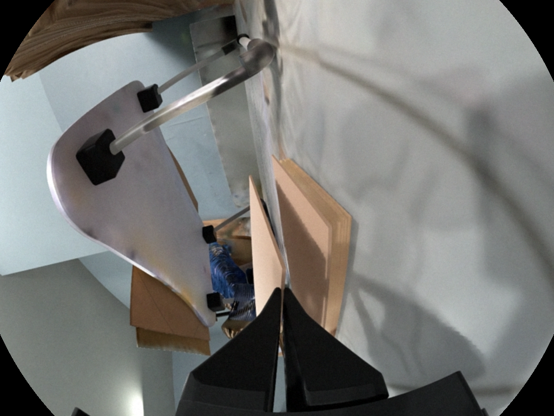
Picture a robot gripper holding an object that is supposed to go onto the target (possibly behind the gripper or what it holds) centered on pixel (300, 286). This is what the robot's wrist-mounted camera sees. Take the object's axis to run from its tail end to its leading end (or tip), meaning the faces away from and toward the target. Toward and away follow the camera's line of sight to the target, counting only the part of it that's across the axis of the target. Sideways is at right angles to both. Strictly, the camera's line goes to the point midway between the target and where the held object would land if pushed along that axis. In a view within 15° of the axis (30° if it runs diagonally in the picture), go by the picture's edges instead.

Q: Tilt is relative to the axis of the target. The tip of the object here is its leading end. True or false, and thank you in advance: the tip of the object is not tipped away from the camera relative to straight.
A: False
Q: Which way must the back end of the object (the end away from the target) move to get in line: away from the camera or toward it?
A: Away from the camera
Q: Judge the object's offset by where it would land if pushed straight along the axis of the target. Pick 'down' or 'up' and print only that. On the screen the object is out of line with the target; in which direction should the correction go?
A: up
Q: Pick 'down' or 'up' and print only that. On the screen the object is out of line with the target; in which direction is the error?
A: down
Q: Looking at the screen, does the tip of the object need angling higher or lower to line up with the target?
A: Higher
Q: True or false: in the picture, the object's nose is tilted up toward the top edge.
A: False
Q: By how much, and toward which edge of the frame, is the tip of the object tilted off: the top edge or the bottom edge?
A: 5° toward the bottom edge
